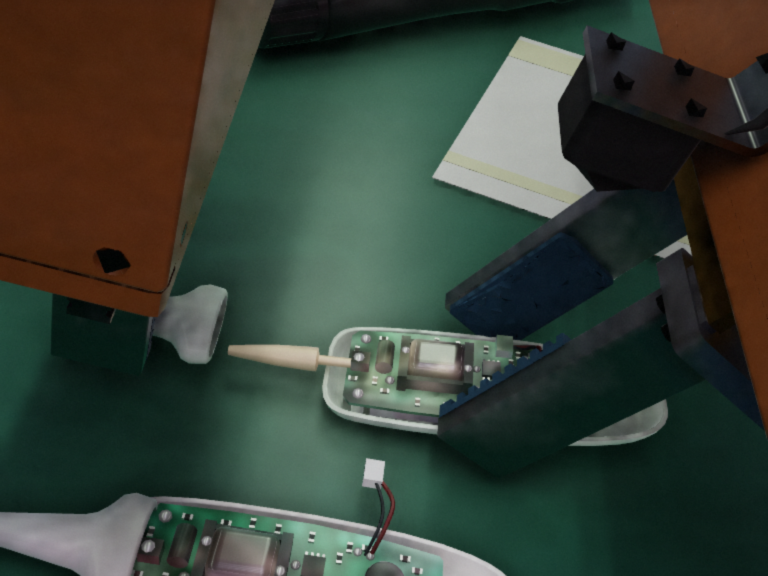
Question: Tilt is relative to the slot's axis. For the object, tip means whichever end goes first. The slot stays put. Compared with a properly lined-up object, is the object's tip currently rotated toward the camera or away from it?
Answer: The tip is rotated 3° away from the camera.
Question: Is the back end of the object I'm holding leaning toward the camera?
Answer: Yes.
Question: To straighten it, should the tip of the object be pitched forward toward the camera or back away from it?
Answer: The tip should be pitched forward toward the camera.
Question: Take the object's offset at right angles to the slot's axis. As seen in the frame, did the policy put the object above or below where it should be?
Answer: Below
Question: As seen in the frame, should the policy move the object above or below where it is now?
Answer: Above
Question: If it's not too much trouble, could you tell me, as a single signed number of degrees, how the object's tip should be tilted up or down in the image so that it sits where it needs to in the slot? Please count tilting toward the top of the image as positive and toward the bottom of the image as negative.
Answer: +3°
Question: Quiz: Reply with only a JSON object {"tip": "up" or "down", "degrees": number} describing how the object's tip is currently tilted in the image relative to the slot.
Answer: {"tip": "down", "degrees": 3}
